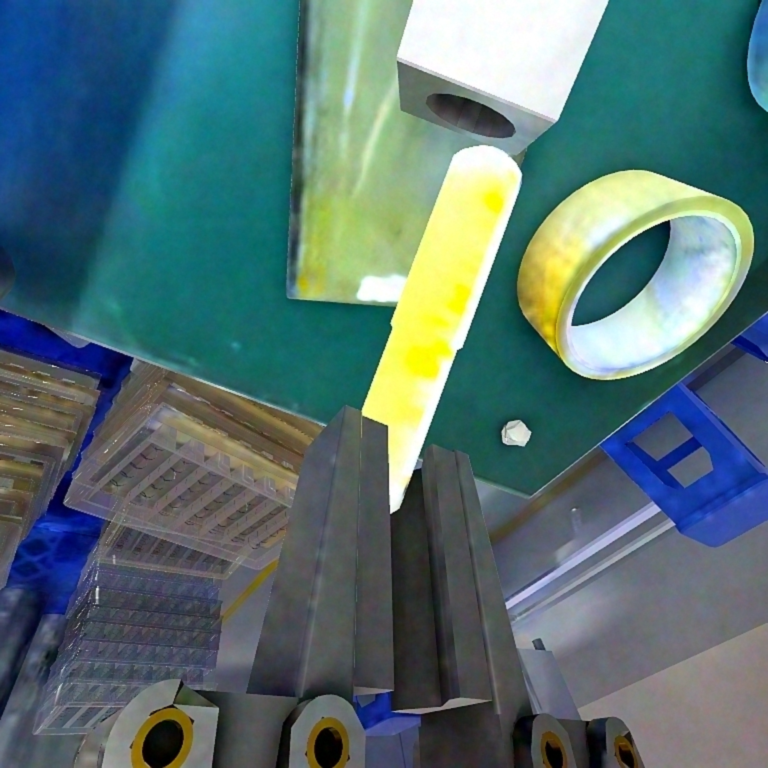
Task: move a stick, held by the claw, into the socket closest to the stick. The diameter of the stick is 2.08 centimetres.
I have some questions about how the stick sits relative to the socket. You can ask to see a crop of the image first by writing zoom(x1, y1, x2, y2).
zoom(240, 0, 650, 410)
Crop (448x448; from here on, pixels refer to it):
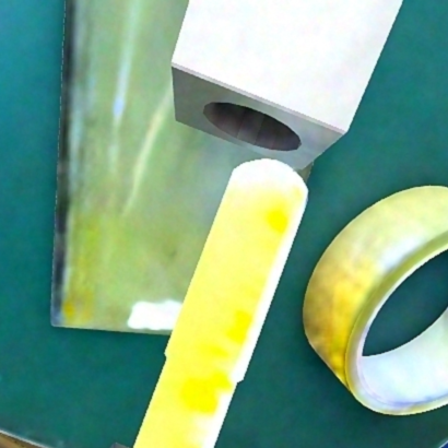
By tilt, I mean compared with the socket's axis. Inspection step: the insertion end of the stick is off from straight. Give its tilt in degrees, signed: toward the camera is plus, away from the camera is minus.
-22°
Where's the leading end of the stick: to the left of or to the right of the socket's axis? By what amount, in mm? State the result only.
right, 10 mm
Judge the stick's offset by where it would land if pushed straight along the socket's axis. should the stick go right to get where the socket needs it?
no
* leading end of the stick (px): (272, 178)
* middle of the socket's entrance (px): (251, 128)
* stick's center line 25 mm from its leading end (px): (240, 265)
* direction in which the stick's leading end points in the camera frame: [0.35, -0.94, 0.06]
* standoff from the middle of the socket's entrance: 9 mm
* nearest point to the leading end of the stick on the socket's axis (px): (237, 166)
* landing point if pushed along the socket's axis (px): (286, 141)
